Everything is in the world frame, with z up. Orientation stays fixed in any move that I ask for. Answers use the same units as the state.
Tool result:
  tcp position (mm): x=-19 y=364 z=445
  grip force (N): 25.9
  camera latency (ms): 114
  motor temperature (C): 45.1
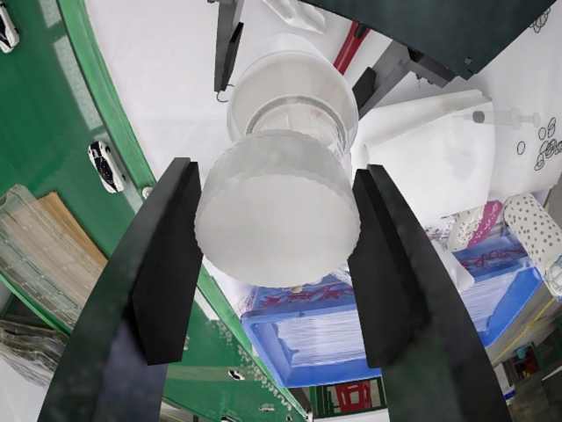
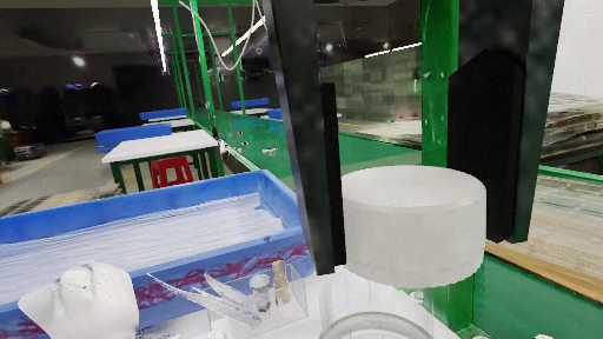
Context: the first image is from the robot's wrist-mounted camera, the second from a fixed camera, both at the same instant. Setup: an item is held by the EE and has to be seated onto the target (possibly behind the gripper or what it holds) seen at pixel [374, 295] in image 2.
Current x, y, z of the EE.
x=-19 y=364 z=445

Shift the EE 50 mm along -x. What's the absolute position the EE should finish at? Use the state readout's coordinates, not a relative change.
x=-69 y=364 z=445

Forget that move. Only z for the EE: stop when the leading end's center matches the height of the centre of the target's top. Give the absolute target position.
x=-19 y=364 z=428

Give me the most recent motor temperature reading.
45.1 C
